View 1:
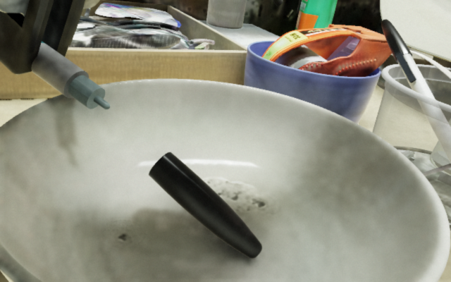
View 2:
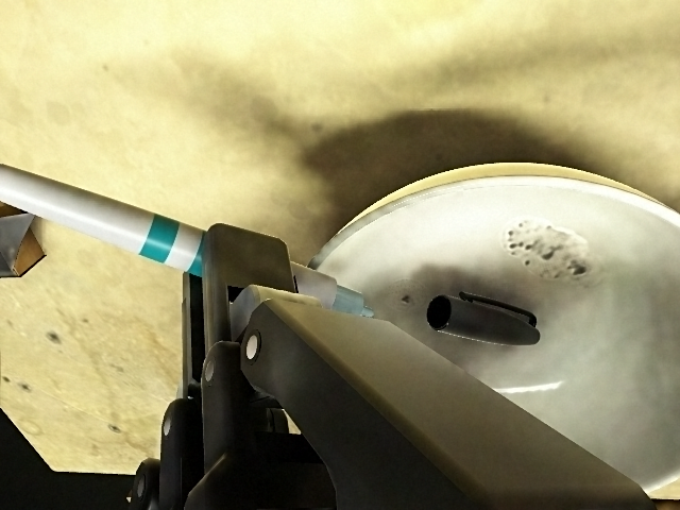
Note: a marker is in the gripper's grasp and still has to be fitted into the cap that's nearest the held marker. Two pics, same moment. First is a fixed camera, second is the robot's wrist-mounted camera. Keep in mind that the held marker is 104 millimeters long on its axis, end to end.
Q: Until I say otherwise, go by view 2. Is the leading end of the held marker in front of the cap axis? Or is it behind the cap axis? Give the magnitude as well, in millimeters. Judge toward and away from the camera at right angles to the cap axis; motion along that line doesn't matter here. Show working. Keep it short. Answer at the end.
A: View 2: leading end at (373, 313), cap at (438, 312)
View 1: leading end at (109, 108), cap at (159, 163)
Let g be the gap along the axis, d the offset away from view 2's camera, and s the offset downward in view 2
s ≈ 5.4 mm
In view 2 it looks 18.7 mm out along the axis: 0.73 g + 0.68 d - 0.01 s = 18.7
In view 1 it looks -2.7 mm across the axis (down is positive): 1.0 d - 0.05 s = -2.7
Solving: g = 28.0 mm, d = -2.4 mm
Answer: In front, 2.4 mm
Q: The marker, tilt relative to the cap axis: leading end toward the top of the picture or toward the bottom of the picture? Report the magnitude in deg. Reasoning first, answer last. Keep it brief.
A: Leading end at (373, 313)
50 mm back along its center line: (216, 258)
If it were straight, that would be at (216, 277)
The difference has a component of 18.4 px toward the top of the picture
At about 3.91 px/mm, that's 18.4 / 3.91 = 4.7 mm
Its rear end leans asin(4.7 / 50) = 5° that way, so its leading end points toward the bottom of the picture
Answer: Down, 5°
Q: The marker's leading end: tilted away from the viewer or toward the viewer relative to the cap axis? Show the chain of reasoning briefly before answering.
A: If it were straight, the marker would be seen about 54° from end-on
It's seen about 60° from end-on
Its rear end leans 60 - 54 = 6° away from the viewer, so its leading end points toward the viewer
Answer: Toward
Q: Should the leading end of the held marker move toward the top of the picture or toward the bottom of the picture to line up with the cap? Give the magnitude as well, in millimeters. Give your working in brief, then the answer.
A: Leading end at (373, 313), cap at (438, 312)
Gap along the axis ≈ 27.8 mm
Pushed straight in, it lands at (440, 329)
Its miss has a component of 16.4 px toward the bottom of the picture
Scale that way ≈ 3.03 px/mm
Offset = 16.4 / 3.03 = 5.4 mm
Answer: Up, 5.4 mm
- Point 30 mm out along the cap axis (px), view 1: (104, 113)
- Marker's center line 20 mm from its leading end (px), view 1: (70, 80)
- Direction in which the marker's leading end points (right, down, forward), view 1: [0.81, 0.56, -0.16]
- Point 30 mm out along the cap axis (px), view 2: (367, 293)
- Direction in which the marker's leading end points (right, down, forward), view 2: [0.85, 0.33, 0.41]
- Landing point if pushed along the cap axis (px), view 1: (162, 156)
